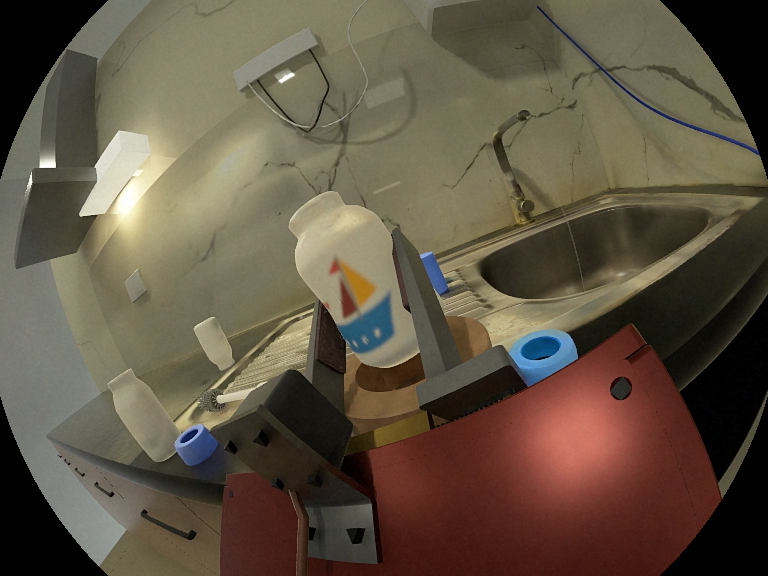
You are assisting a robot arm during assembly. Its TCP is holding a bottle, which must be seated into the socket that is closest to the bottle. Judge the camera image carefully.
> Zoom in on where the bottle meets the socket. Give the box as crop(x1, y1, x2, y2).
crop(240, 150, 580, 490)
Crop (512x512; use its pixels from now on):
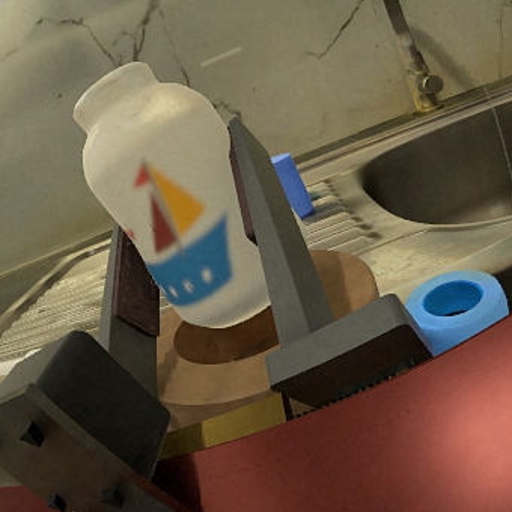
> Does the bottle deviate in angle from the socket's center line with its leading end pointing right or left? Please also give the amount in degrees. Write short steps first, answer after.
Leading end at (258, 291)
50 mm back along its center line: (179, 185)
If it were straight, that would be at (206, 170)
The difference has a component of 31.2 px left
At about 2.81 px/mm, that's 31.2 / 2.81 = 11.1 mm
Its top leans asin(11.1 / 50) = 13° that way, so its leading end points right
So: right, 13°
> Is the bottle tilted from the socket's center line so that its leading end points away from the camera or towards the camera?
towards
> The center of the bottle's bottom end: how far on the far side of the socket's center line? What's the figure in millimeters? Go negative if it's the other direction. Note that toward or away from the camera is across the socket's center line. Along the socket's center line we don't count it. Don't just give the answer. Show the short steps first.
Leading end at (258, 291), socket at (247, 312)
Gap along the axis ≈ 4.4 mm
Pushed straight in, it lands at (262, 300)
Its miss has a component of 4.2 px away from the camera
Scale that way ≈ 1.14 px/mm
Offset = 4.2 / 1.14 = 3.7 mm
So: 3.7
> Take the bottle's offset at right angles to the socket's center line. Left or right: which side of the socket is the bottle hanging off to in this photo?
right
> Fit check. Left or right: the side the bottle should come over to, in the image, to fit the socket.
Left
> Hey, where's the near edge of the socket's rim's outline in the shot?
(262, 352)
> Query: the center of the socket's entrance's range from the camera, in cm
15.8 cm
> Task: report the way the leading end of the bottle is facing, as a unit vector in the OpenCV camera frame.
[0.59, 0.80, 0.12]
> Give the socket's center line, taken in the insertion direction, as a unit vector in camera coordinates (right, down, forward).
[0.39, 0.90, 0.20]
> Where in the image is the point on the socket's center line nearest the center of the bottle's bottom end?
(242, 302)
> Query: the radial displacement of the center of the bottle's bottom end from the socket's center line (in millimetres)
7.9 mm
